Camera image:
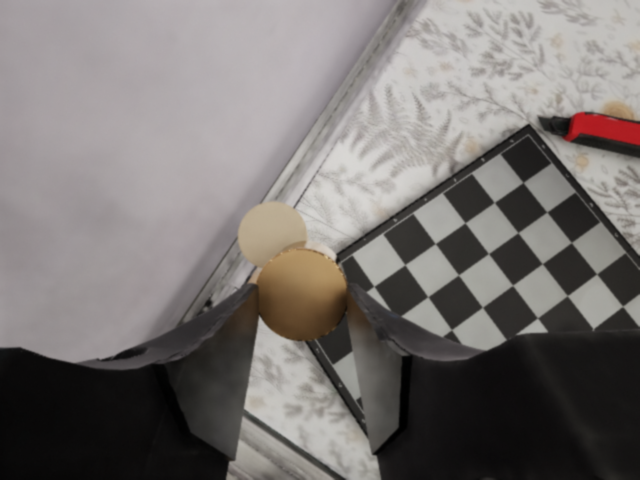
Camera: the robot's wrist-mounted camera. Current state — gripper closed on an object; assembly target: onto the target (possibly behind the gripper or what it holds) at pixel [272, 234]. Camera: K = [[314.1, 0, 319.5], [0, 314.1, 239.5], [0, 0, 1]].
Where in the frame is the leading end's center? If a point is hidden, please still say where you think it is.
(306,278)
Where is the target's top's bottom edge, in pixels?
(271,269)
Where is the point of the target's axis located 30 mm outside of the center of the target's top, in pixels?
(263,225)
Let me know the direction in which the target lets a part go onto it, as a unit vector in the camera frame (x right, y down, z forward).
[0.00, 0.15, 0.99]
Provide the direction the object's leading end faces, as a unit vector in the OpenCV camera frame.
[0.02, -0.09, 1.00]
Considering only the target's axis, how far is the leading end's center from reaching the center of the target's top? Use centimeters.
Unclear when looking along the axis: about 0.00 to 1.70 cm. A side view would settle it.
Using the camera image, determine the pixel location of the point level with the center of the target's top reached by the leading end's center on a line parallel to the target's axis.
(307,279)
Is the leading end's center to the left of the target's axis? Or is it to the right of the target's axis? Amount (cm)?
2.22 cm right
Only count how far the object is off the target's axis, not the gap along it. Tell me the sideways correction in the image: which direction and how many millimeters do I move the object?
Left, 22.2 mm
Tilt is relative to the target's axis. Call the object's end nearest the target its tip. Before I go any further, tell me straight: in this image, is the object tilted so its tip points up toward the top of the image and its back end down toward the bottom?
Yes
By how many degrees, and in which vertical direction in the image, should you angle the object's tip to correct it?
13.6° down
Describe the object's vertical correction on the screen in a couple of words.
Move it up
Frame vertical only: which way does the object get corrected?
Toward the top
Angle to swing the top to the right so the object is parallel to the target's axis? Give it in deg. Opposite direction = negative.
1.2
